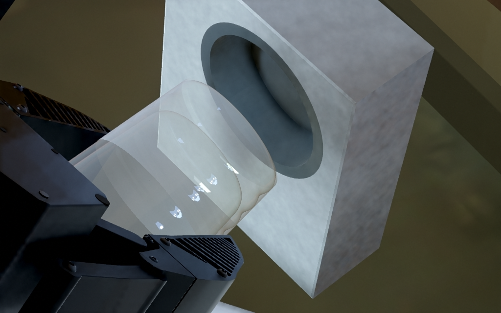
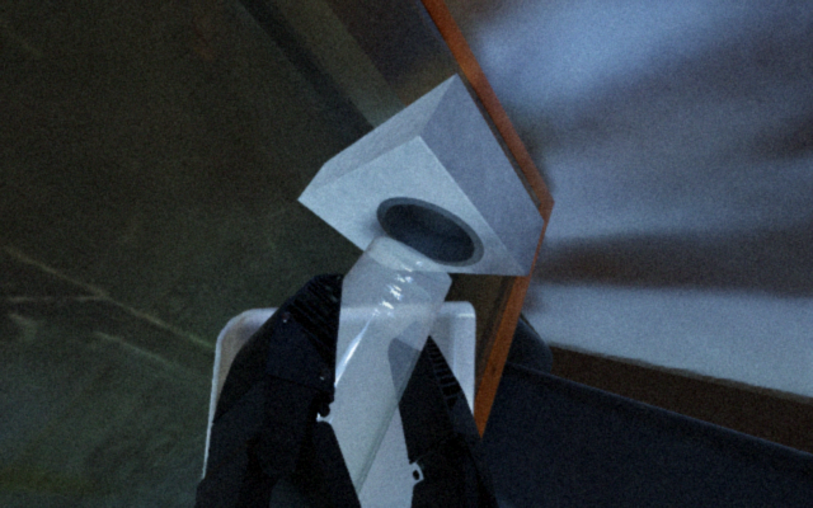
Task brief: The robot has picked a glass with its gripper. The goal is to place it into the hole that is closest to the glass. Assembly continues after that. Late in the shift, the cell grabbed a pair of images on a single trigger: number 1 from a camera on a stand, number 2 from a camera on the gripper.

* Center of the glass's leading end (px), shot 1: (231, 132)
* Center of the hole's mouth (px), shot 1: (260, 101)
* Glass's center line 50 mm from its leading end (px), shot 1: (125, 221)
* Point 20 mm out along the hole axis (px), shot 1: (218, 130)
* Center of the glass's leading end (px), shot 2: (413, 259)
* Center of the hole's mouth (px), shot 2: (427, 236)
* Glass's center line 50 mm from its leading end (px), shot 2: (365, 341)
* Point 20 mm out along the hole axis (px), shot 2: (412, 266)
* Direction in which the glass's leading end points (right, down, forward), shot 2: [0.50, -0.84, 0.22]
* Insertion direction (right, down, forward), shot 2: [0.42, -0.83, 0.37]
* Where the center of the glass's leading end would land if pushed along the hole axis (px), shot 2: (423, 238)
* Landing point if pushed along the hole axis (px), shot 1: (261, 111)
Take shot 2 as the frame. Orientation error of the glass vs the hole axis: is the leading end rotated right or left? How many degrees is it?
Right, 4 degrees
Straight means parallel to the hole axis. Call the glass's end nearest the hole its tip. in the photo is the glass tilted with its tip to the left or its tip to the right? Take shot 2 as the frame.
right
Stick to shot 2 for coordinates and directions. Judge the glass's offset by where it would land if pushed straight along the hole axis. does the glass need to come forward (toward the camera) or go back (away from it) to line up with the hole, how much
forward, 4.1 mm
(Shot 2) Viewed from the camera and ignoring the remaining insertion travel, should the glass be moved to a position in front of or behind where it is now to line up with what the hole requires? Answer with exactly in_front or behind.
in_front
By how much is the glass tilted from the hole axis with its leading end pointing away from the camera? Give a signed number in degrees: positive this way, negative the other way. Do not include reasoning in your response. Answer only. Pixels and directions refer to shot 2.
-9
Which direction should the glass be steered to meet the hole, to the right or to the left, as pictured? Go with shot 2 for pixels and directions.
It should be steered to the right.
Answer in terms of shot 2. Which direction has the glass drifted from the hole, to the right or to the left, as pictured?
It has drifted to the left.
